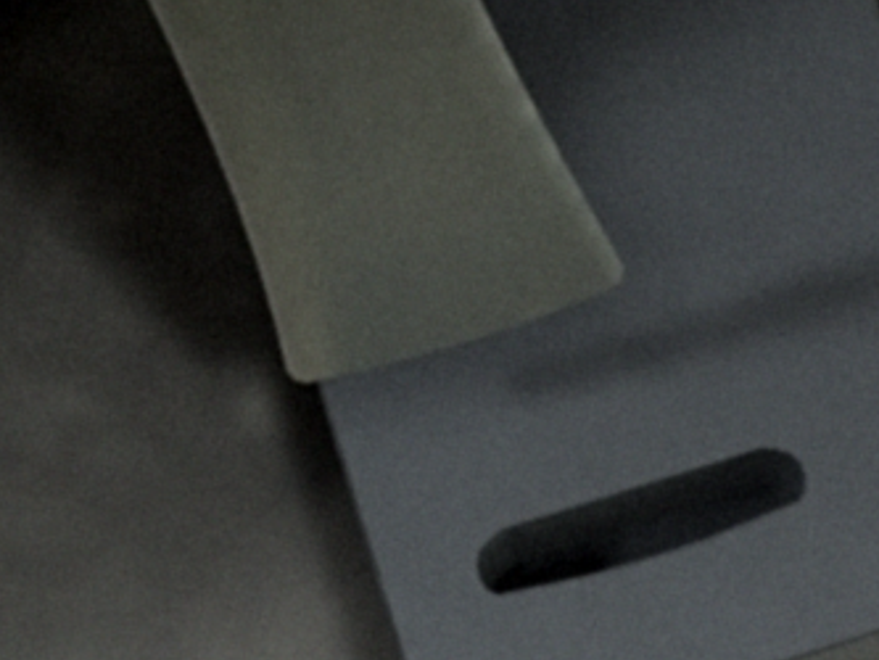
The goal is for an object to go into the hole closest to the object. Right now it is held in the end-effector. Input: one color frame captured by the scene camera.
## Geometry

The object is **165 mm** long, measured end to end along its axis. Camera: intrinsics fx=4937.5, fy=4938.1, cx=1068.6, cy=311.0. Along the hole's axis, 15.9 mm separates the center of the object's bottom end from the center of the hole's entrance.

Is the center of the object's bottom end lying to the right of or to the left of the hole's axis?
Left
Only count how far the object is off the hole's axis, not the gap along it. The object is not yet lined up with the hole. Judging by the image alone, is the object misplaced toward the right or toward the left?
Toward the left
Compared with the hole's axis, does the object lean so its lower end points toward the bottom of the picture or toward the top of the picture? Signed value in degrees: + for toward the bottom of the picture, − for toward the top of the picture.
-1.5
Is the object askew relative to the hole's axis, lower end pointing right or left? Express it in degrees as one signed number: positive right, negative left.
0.2
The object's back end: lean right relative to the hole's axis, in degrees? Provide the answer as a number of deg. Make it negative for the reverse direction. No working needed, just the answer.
-0.2
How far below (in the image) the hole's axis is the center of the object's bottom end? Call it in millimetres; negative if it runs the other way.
-6.1
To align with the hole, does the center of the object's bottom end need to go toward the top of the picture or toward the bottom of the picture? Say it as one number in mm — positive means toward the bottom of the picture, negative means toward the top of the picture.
6.1
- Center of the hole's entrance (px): (641, 522)
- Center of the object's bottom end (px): (456, 321)
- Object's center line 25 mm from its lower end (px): (405, 214)
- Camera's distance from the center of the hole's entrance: 22.1 cm
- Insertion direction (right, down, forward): [-0.05, 0.18, 0.98]
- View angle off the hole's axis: 8.3 degrees
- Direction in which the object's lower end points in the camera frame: [-0.05, 0.16, 0.99]
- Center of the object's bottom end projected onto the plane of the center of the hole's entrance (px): (481, 385)
